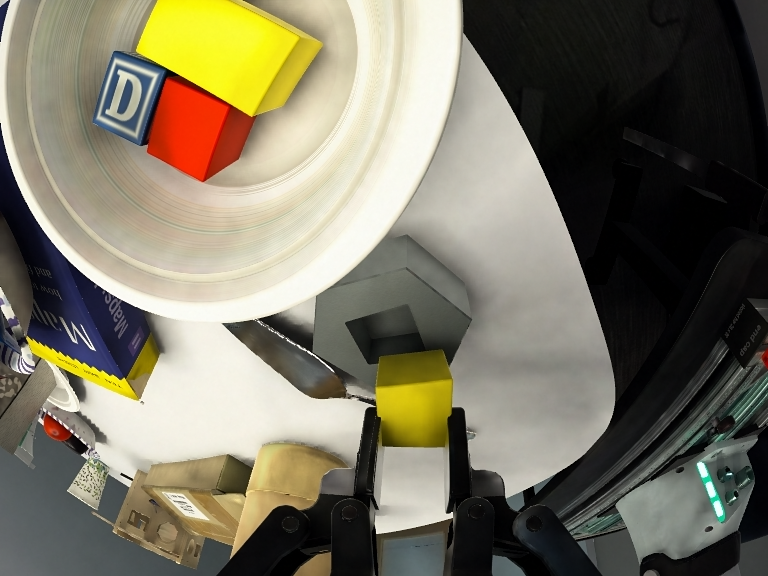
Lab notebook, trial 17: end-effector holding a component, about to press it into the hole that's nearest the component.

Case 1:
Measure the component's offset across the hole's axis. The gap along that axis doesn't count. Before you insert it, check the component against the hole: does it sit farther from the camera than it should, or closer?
Farther
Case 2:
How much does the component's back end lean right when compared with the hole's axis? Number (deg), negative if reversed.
1.5
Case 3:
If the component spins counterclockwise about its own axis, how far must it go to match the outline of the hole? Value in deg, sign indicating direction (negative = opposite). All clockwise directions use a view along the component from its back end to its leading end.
15.5
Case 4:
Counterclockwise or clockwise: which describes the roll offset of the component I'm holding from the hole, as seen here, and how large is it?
Clockwise, 15.5°.
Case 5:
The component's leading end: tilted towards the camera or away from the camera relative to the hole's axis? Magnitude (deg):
away, 24.5°
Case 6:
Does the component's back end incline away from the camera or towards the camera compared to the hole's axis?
towards
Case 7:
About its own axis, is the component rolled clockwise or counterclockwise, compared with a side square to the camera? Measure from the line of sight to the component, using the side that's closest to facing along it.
clockwise
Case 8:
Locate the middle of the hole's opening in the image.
(387, 338)
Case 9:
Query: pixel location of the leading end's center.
(411, 382)
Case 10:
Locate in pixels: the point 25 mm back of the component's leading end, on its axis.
(414, 412)
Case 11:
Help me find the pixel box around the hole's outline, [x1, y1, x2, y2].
[345, 304, 426, 364]
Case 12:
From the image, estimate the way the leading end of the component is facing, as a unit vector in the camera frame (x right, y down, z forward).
[0.04, -0.20, 0.98]
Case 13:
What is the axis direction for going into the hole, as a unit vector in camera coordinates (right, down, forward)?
[0.07, -0.59, 0.81]
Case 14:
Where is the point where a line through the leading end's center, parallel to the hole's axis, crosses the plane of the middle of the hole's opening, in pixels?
(412, 364)
